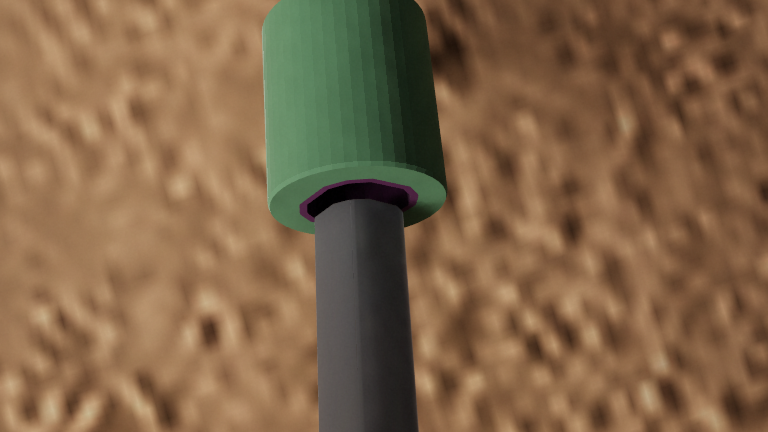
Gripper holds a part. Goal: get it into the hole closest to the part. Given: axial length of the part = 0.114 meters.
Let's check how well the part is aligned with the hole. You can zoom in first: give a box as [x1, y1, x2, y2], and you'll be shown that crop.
[170, 62, 540, 432]
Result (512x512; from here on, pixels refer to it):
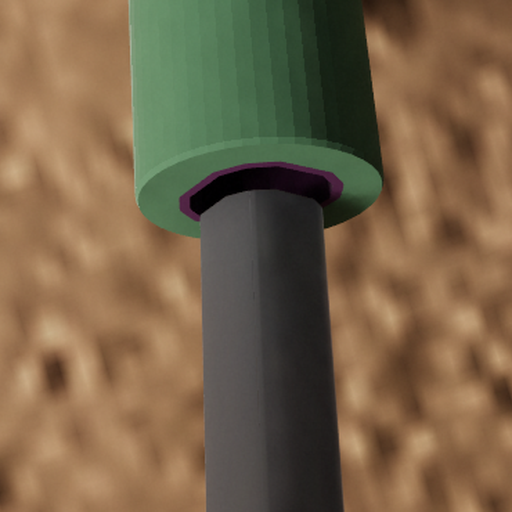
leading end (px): (260, 217)
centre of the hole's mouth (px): (260, 197)
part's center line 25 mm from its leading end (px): (272, 465)
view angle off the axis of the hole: 67.0°
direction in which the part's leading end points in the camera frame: [-0.06, -0.91, 0.42]
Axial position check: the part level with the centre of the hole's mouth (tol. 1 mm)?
yes
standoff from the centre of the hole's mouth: 0.8 mm
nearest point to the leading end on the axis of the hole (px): (261, 205)
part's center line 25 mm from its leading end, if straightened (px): (280, 467)
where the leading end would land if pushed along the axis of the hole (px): (260, 209)
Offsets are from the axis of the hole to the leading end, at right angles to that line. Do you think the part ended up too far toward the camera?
No
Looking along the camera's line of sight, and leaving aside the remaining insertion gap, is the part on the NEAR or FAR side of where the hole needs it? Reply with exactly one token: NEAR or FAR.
FAR
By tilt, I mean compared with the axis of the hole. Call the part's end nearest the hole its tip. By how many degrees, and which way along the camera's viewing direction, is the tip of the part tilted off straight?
2.7° away from the camera
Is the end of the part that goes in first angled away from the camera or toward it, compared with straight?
away
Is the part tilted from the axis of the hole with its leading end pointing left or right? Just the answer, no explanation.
right
